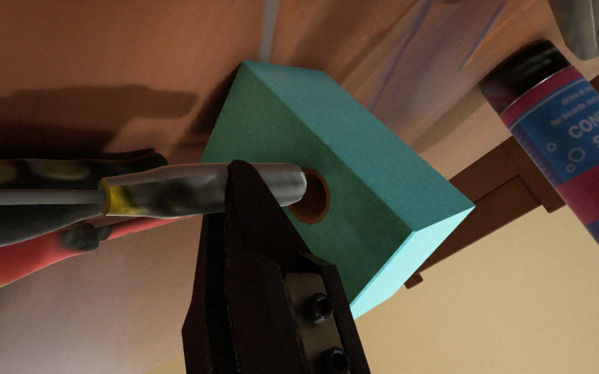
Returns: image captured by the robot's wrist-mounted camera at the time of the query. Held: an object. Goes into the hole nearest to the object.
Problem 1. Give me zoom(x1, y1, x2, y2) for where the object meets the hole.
zoom(170, 60, 350, 240)
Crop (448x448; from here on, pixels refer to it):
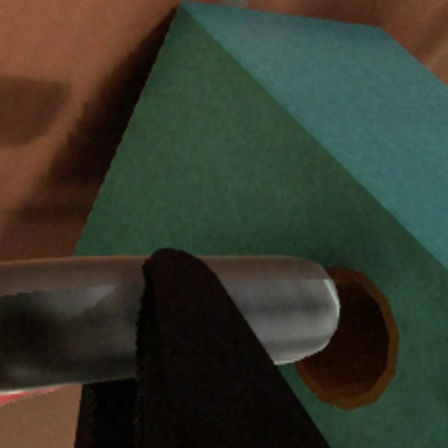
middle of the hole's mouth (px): [340, 338]
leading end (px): [314, 307]
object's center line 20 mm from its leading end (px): [180, 313]
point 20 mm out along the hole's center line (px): [224, 363]
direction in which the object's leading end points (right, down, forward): [0.71, -0.04, 0.71]
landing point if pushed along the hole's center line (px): [340, 302]
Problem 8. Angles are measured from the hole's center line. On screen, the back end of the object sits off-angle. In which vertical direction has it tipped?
Up
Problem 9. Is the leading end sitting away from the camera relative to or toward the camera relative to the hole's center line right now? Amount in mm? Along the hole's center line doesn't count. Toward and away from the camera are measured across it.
1.0 mm toward
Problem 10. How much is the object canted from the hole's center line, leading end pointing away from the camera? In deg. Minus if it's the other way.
-3
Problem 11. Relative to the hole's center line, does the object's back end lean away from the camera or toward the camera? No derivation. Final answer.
away
